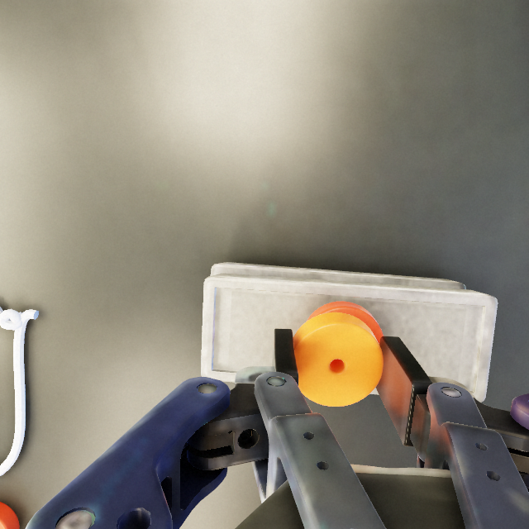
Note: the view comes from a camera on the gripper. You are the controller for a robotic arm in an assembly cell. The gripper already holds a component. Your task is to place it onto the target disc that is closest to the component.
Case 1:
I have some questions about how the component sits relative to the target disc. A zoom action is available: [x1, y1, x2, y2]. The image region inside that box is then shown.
[220, 240, 420, 440]
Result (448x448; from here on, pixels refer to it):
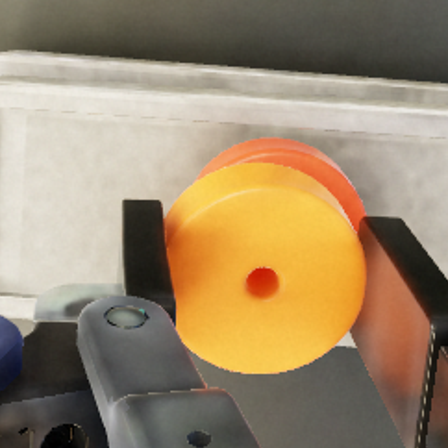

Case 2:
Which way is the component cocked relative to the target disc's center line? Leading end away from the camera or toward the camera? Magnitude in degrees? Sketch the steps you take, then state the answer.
If it were straight, the component would be seen about 19° from end-on
It's seen about 27° from end-on
Its back end leans 27 - 19 = 8° away from the camera, so its leading end points toward the camera
Answer: 8° toward

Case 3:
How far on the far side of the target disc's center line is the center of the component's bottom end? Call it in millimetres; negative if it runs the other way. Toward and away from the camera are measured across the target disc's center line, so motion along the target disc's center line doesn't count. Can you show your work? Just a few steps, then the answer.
Leading end at (253, 252), target disc at (276, 240)
Gap along the axis ≈ 11.0 mm
Pushed straight on, it lands at (249, 232)
Its miss has a component of 13.2 px toward the camera
Scale that way ≈ 5.28 px/mm
Offset = 13.2 / 5.28 = 2.5 mm
Answer: -2.5
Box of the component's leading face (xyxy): [155, 160, 351, 339]
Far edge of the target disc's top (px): (297, 327)
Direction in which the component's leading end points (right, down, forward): [0.01, -0.26, 0.97]
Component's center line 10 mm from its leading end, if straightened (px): (257, 272)
